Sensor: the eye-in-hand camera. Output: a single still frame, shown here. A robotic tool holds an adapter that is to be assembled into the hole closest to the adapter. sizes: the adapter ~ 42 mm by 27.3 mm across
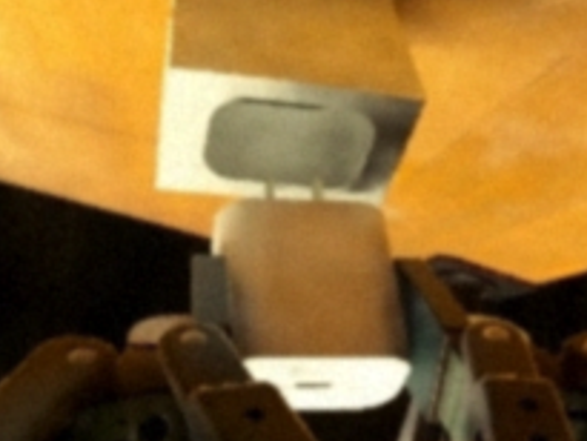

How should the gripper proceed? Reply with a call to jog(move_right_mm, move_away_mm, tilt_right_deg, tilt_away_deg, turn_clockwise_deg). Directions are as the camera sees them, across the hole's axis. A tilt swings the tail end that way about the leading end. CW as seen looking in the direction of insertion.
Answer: jog(0.2, -9.2, 0, -5, 4)

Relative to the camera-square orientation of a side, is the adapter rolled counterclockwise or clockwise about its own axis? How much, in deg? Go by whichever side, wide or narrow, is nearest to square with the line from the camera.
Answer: 13 degrees clockwise
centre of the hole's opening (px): (288, 146)
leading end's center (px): (292, 182)
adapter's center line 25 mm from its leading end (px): (301, 262)
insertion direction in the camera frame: [-0.01, -0.80, 0.60]
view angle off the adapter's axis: 50 degrees
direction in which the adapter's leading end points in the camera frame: [-0.02, -0.85, 0.52]
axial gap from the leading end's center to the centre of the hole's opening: 4 mm
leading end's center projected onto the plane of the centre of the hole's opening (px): (291, 171)
